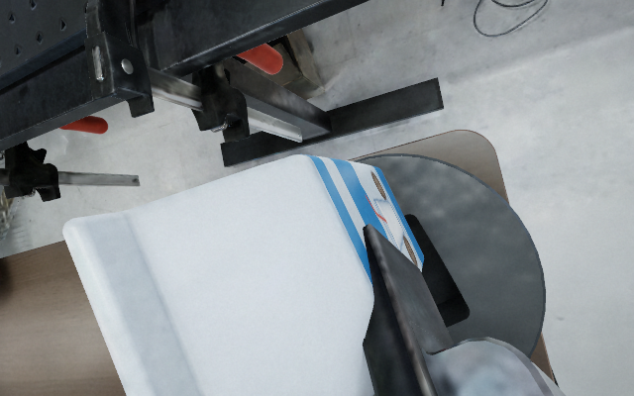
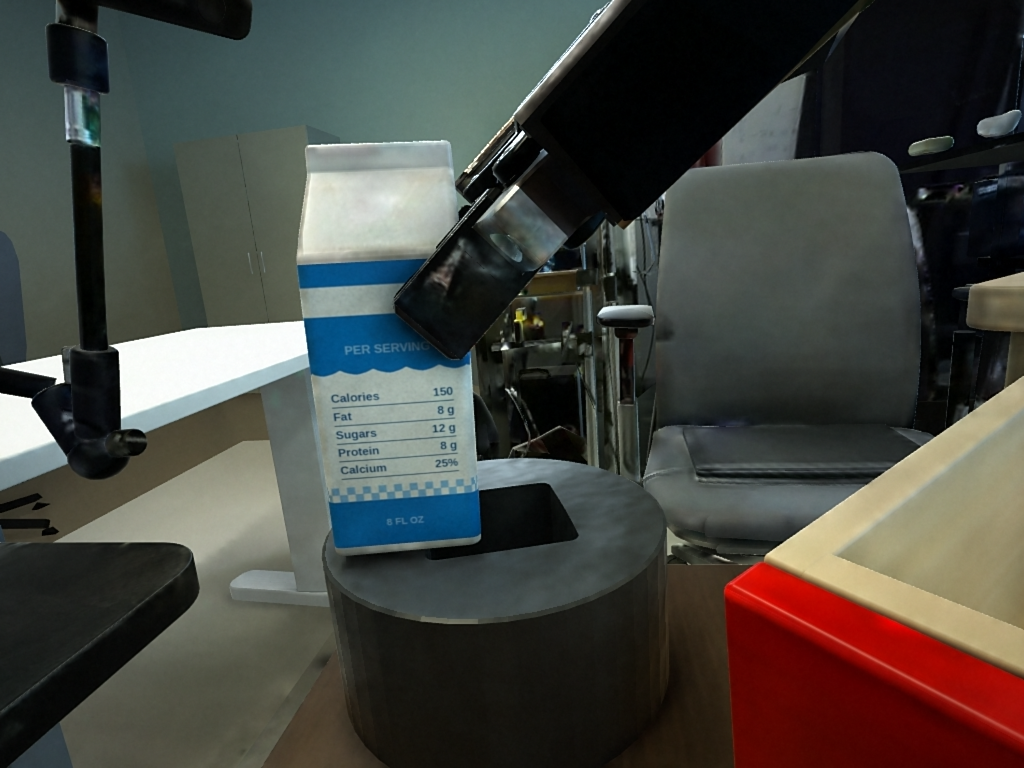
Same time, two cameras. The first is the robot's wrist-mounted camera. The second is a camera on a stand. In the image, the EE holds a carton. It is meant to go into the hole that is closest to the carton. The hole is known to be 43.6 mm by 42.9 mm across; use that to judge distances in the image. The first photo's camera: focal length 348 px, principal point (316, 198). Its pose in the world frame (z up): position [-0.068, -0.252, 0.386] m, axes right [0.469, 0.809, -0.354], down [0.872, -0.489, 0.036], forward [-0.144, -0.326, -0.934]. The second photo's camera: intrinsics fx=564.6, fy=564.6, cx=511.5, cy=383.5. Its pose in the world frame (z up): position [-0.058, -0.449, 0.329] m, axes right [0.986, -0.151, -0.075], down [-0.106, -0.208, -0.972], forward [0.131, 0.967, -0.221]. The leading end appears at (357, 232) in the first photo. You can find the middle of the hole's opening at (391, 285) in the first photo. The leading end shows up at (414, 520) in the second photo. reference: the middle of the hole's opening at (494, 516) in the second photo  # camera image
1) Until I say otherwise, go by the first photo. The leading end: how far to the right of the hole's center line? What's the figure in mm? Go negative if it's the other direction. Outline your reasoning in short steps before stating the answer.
Leading end at (357, 232), hole at (391, 285)
Gap along the axis ≈ 2.8 mm
Pushed straight in, it lands at (359, 231)
Its miss has a component of 33.0 px left
Scale that way ≈ 2.54 px/mm
Offset = 33.0 / 2.54 = 13.0 mm
Answer: -13.0
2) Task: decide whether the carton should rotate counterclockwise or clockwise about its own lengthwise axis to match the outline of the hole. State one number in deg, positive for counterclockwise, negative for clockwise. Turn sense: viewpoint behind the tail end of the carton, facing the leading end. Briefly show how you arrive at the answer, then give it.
Across its leading end, its midline runs from (336, 187) to (379, 278)
Matched to the hole, that would run from (333, 189) to (382, 277)
So it's rolled about 4° clockwise
Answer: 4
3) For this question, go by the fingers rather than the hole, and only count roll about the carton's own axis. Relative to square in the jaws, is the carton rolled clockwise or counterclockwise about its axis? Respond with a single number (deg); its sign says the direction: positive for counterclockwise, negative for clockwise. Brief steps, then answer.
Across its leading end, its midline runs from (336, 187) to (379, 278)
Square in the fingers, that would run from (330, 190) to (385, 275)
So it's rolled about 8° clockwise
Answer: -8
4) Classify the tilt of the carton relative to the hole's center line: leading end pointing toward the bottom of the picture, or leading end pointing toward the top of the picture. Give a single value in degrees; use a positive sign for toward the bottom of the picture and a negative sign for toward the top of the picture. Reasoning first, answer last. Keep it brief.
Leading end at (357, 232)
50 mm back along its center line: (312, 261)
If it were straight, that would be at (309, 257)
The difference has a component of 3.8 px toward the bottom of the picture
At about 3.88 px/mm, that's 3.8 / 3.88 = 1.0 mm
Its tail end leans asin(1.0 / 50) = 1° that way, so its leading end points toward the top of the picture
Answer: -1
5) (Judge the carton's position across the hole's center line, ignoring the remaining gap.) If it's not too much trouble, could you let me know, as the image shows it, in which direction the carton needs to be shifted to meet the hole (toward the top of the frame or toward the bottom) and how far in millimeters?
Toward the bottom of the frame, 20.5 mm
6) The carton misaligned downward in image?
No
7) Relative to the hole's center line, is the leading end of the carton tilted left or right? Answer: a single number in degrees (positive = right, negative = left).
-1
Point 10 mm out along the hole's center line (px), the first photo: (387, 293)
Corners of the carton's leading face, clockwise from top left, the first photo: (296, 208), (379, 165), (426, 260), (336, 295)
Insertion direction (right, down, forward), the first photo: [0.35, -0.04, 0.93]
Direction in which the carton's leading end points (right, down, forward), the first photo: [0.34, -0.06, 0.94]
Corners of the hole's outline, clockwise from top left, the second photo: (423, 497), (549, 481), (582, 539), (423, 562)
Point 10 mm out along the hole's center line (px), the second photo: (492, 486)
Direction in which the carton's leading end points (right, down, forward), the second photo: [0.05, 0.97, 0.22]
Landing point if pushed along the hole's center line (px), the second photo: (415, 528)
